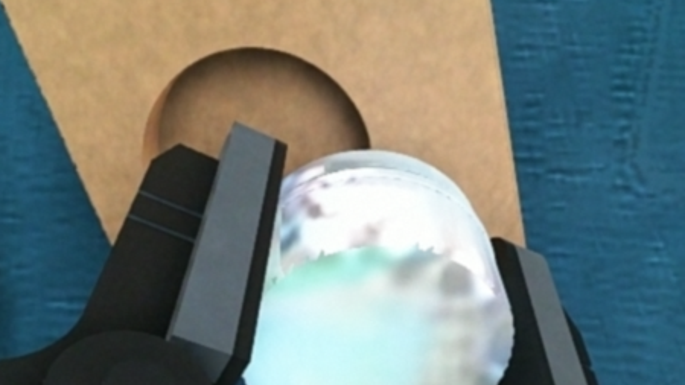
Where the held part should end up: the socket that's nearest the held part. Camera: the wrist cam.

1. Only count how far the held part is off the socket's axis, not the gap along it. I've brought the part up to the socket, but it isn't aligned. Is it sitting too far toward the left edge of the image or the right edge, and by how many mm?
The right edge, 16 mm

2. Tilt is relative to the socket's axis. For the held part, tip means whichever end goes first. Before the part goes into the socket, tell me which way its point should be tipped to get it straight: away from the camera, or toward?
Away

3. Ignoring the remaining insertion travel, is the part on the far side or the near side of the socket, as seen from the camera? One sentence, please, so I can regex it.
It is on the far side.

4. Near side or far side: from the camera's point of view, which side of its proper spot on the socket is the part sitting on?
Far side

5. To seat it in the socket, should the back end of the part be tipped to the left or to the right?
left

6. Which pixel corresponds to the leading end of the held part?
[363, 258]

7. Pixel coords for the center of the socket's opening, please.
[258, 169]

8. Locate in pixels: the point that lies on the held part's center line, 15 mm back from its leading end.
[373, 332]

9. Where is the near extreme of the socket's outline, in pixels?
[264, 47]

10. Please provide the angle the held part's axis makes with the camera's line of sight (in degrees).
35°

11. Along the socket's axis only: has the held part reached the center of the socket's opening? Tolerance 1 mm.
No

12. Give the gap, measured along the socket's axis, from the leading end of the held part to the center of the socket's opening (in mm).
26 mm

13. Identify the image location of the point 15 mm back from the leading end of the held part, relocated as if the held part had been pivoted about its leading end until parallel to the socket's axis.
[370, 314]

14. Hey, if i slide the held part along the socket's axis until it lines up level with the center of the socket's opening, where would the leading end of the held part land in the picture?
[356, 192]
